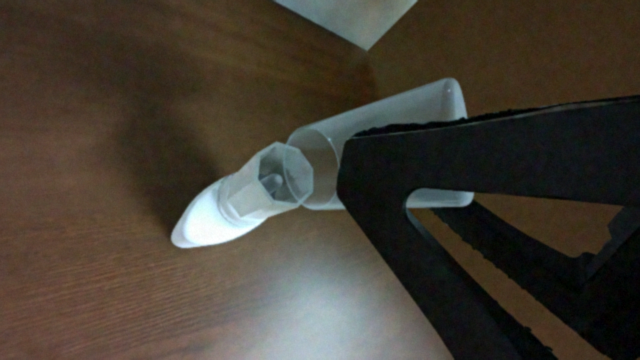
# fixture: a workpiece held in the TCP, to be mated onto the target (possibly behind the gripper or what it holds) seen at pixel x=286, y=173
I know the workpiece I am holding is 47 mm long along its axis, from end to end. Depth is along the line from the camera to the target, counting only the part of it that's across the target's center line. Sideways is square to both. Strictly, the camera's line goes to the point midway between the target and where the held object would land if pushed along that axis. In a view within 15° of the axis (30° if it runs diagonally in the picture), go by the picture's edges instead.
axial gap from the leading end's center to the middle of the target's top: 6.5 mm
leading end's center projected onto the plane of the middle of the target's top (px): (306, 172)
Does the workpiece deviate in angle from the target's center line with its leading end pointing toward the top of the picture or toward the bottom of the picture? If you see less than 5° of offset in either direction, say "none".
up
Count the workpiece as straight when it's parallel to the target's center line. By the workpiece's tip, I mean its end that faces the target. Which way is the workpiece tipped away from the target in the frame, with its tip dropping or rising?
rising
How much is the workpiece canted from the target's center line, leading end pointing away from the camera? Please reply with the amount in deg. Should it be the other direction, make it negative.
-5
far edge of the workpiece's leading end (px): (336, 154)
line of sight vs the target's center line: 34°
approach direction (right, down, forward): [-0.60, 0.27, 0.75]
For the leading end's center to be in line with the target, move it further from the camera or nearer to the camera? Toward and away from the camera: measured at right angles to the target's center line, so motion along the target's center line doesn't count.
nearer
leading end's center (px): (315, 167)
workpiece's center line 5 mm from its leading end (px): (325, 165)
